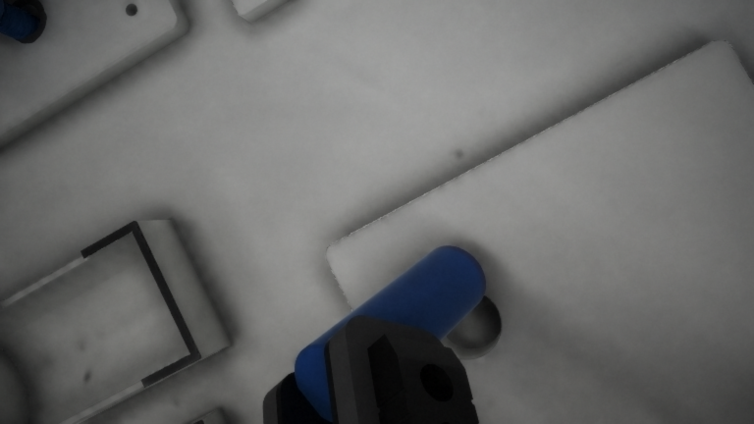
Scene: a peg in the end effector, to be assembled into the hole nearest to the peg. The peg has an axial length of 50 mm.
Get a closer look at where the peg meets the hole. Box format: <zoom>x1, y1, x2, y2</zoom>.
<zoom>320, 124, 620, 424</zoom>
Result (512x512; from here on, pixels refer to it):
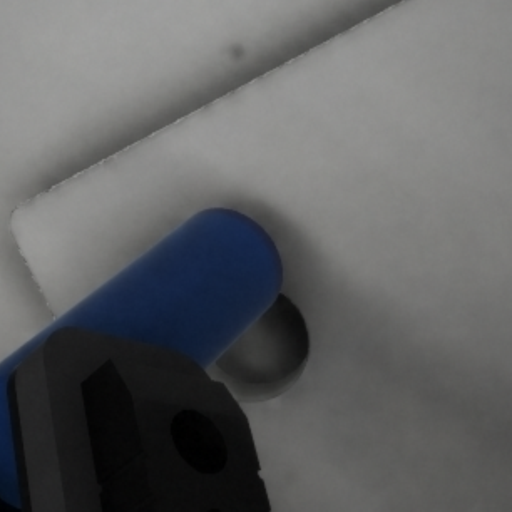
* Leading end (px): (229, 262)
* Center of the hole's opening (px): (247, 342)
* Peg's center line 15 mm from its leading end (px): (177, 307)
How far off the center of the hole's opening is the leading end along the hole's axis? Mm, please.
Unclear when looking along the axis: probably 0 to 14 mm. A look from the side would help.
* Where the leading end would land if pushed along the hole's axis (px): (234, 257)
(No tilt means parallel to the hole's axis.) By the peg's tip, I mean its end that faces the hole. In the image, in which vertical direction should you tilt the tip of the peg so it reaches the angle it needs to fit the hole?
Down
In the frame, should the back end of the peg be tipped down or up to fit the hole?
up
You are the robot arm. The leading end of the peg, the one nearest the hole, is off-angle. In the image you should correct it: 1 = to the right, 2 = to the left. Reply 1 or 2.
2
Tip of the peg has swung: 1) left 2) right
2
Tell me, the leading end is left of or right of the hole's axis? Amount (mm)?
1.8 mm left
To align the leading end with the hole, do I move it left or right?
Right
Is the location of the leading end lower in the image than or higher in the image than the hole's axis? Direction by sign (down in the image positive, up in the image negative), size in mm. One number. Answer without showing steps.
-11.8
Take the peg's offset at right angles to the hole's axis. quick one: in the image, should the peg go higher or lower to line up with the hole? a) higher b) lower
b
